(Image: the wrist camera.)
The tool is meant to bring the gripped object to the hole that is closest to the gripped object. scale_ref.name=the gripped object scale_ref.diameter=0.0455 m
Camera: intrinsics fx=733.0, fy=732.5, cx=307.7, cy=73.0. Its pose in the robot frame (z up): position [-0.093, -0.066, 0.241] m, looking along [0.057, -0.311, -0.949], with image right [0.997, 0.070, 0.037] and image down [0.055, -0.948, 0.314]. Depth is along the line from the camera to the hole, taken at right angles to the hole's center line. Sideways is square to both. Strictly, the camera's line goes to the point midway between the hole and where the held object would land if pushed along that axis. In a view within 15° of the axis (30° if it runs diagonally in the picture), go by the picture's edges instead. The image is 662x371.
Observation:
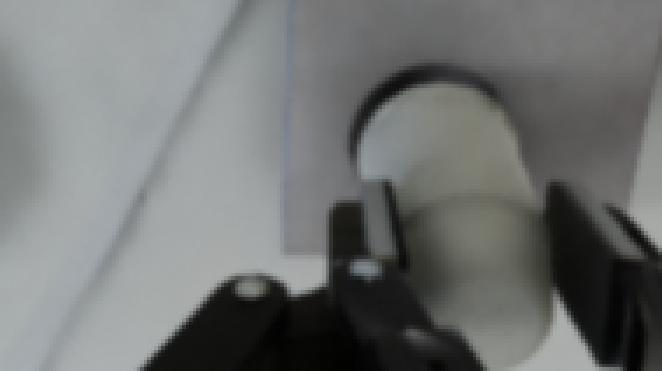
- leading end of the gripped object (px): (437, 155)
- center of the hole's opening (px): (431, 143)
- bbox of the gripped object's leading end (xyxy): [357, 81, 517, 223]
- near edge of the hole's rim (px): (397, 72)
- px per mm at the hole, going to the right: 3.4
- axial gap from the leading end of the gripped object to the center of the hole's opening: 9.4 mm
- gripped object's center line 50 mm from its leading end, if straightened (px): (483, 250)
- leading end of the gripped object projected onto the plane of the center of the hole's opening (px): (430, 142)
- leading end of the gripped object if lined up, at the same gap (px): (438, 156)

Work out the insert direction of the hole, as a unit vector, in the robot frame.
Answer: [0.00, 0.00, -1.00]

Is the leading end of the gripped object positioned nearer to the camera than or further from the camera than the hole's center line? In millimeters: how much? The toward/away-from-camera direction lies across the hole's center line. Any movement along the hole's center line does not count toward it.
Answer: nearer, 0.4 mm

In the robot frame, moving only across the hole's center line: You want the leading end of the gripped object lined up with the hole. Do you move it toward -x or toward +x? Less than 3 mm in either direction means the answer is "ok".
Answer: ok

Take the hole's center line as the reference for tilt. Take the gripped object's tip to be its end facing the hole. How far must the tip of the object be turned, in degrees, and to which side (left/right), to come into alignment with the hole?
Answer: 4 degrees, left

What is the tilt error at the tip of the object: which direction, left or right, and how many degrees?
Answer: Right, 4°

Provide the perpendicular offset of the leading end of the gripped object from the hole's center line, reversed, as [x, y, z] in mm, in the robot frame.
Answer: [0.4, -0.2, 0.0]

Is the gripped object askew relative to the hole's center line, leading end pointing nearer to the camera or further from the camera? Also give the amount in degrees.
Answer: nearer, 1°
